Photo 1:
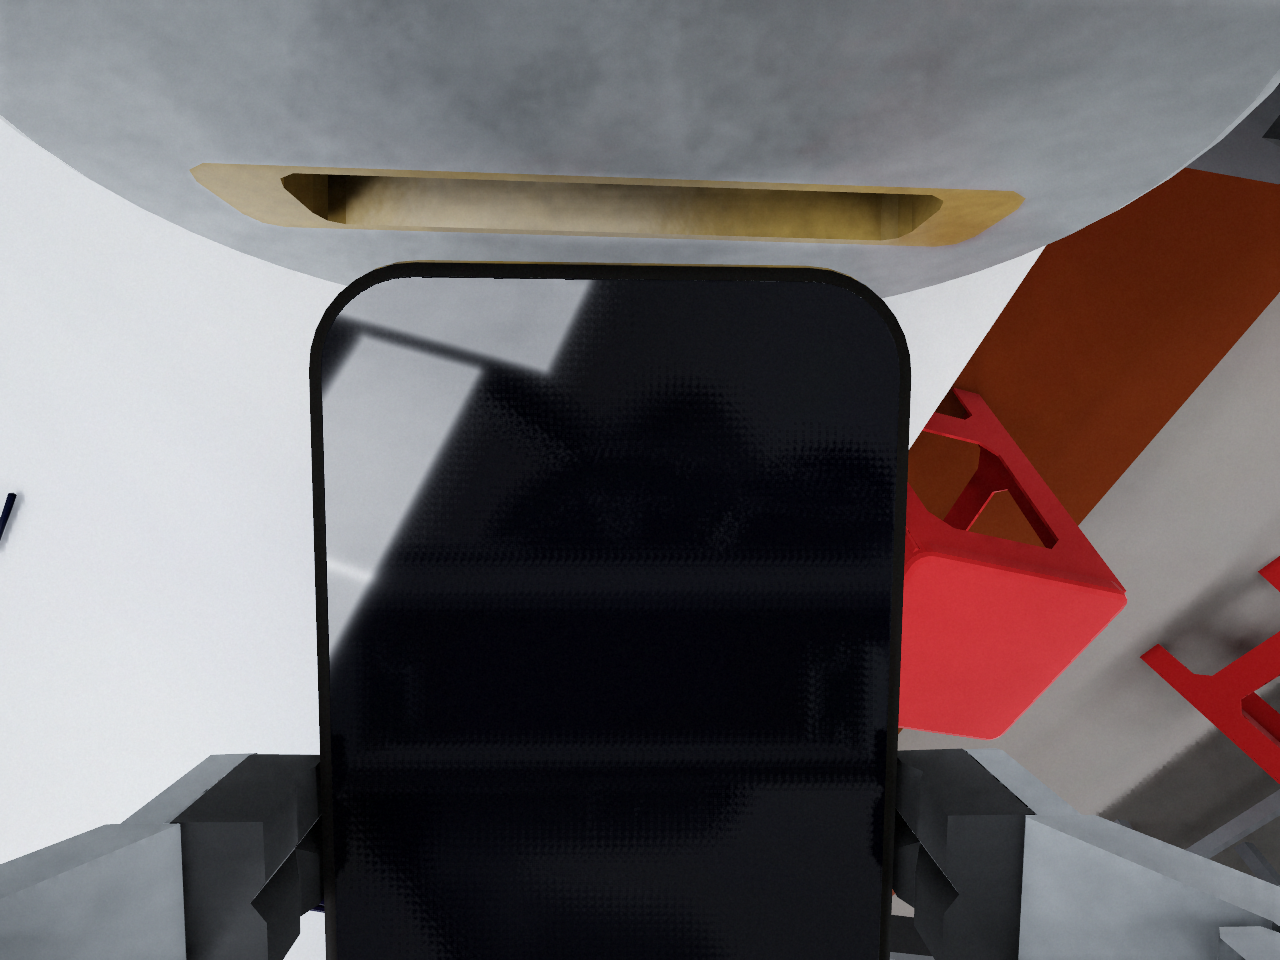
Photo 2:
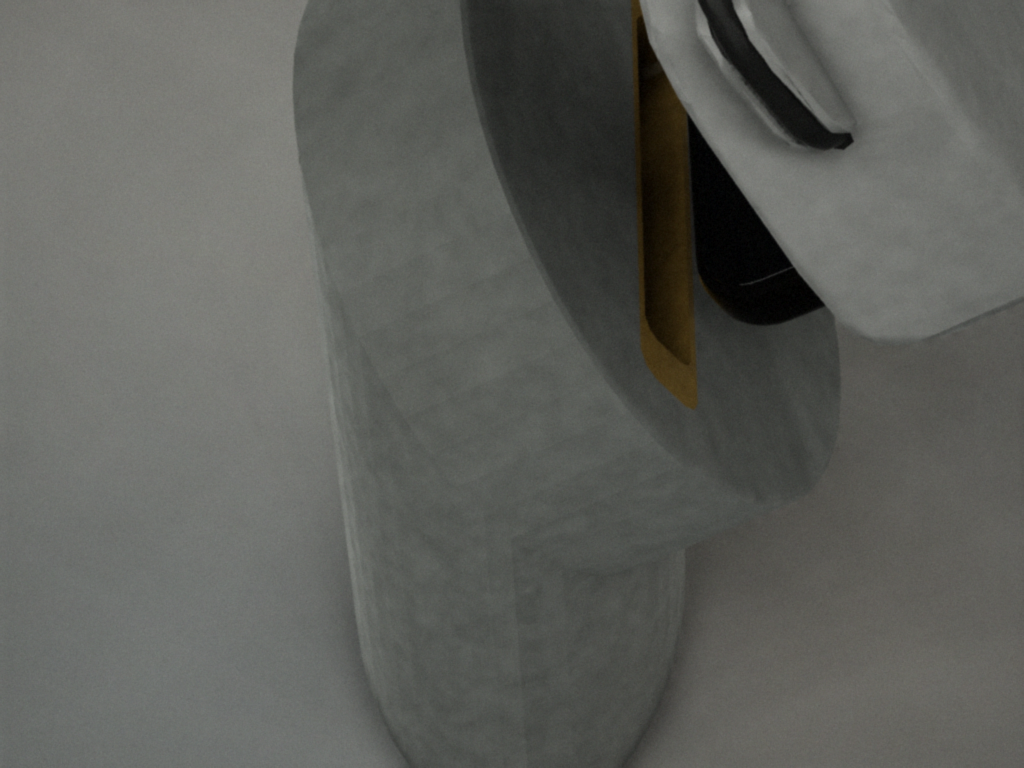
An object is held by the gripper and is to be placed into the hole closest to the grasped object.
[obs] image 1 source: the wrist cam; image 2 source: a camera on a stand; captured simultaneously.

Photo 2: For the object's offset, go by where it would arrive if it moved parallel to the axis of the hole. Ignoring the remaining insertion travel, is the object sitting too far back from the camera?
Yes.
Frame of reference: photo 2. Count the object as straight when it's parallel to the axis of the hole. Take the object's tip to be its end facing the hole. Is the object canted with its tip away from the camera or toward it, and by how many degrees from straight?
Tip toward the camera, 2°
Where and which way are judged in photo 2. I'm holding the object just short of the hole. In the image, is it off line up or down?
down
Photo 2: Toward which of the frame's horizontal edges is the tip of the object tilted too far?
Toward the top edge
